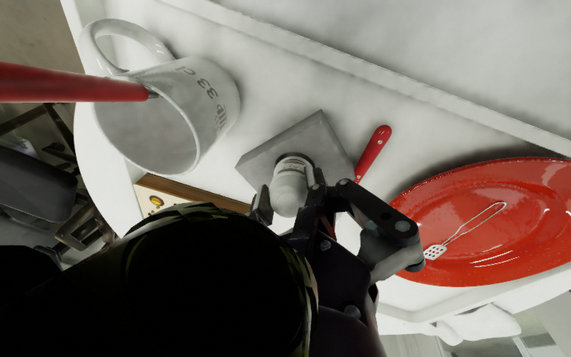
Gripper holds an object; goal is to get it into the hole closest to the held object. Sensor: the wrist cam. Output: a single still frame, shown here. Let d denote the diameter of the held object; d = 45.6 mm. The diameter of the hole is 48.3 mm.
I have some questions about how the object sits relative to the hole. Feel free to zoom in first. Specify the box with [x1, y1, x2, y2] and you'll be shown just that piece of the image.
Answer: [210, 90, 370, 250]
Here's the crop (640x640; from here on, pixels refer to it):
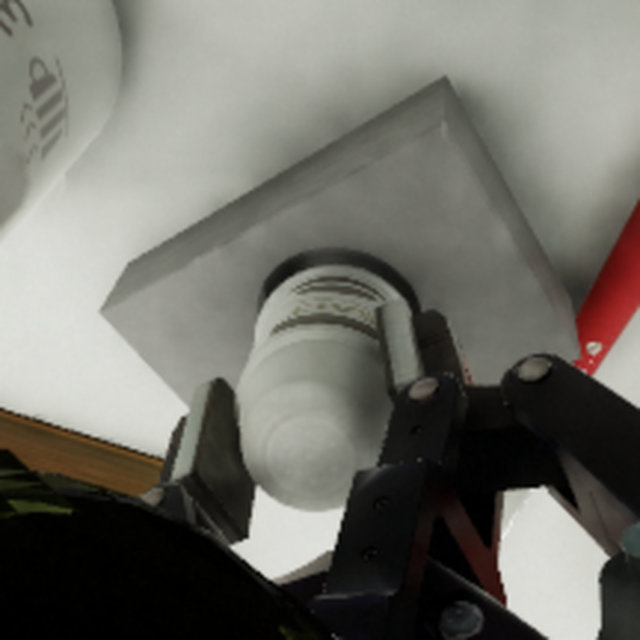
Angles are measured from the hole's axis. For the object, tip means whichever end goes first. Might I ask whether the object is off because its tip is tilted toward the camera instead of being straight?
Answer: No
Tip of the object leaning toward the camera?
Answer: No
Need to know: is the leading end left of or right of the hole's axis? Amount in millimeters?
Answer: Right, 0.7 mm
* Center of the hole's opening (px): [338, 319]
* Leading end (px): [335, 344]
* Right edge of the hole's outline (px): [420, 336]
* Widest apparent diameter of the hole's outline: 166 px
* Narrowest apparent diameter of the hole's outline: 133 px
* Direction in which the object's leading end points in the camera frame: [0.11, -0.33, 0.94]
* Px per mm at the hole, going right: 3.4
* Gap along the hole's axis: 10.7 mm
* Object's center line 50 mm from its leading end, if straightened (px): [309, 477]
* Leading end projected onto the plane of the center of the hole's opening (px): [340, 321]
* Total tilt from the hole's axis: 20°
